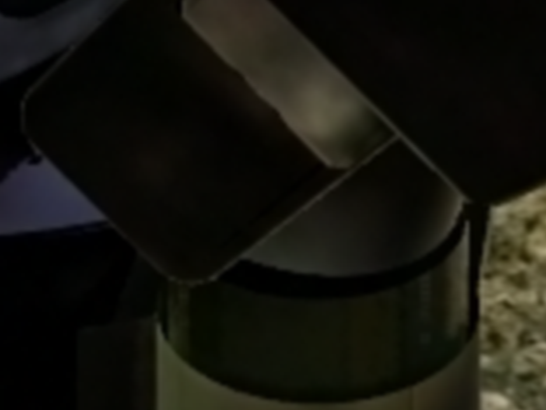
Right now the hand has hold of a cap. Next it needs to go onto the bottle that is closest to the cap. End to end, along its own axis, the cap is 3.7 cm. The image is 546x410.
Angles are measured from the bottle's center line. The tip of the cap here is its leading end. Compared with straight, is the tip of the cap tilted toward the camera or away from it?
The tip is tilted 5.1° away from the camera.

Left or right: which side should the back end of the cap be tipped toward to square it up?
Left

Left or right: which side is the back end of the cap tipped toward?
Right

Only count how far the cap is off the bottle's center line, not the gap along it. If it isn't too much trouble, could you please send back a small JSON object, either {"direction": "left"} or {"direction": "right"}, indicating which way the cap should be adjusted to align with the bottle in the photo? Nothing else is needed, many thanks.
{"direction": "right"}
